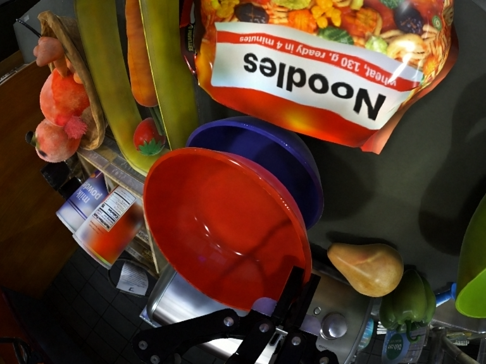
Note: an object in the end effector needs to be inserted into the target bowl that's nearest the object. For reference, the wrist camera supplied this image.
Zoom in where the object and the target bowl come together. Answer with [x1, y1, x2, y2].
[100, 20, 400, 320]
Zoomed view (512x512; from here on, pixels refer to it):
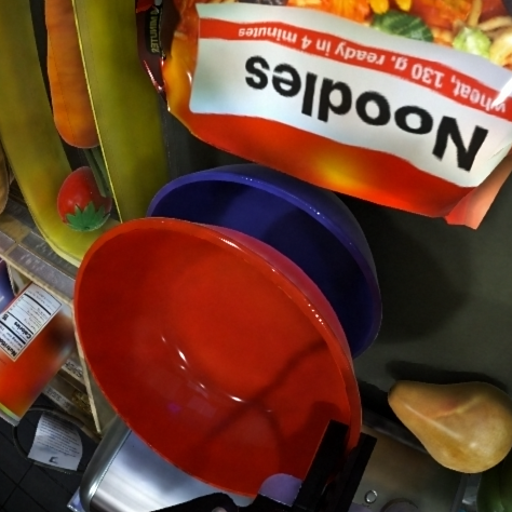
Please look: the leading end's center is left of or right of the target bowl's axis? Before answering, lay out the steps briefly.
Leading end at [241, 332], target bowl at [249, 290]
Gap along the axis ≈ 23.3 mm
Pushed straight in, it lands at [261, 299]
Its miss has a component of 14.9 px right
Scale that way ≈ 1.87 px/mm
Offset = 14.9 / 1.87 = 8.0 mm
Answer: Right
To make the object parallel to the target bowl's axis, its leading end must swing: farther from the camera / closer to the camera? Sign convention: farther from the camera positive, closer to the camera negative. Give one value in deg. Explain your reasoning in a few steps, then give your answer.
If it were straight, the object would be seen about 62° from end-on
It's seen about 43° from end-on
Its tail end leans 62 - 43 = 19° closer to the camera, so its leading end points farther from the camera
Answer: -19
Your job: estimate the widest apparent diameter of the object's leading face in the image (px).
179 px
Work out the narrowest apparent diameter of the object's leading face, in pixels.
134 px
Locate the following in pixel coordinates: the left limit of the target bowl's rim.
[148, 226]
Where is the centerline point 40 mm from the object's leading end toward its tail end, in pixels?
[197, 378]
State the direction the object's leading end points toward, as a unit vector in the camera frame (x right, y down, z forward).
[0.46, -0.37, 0.80]
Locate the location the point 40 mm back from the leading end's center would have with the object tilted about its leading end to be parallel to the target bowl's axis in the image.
[200, 397]
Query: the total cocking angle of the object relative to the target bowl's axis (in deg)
21°
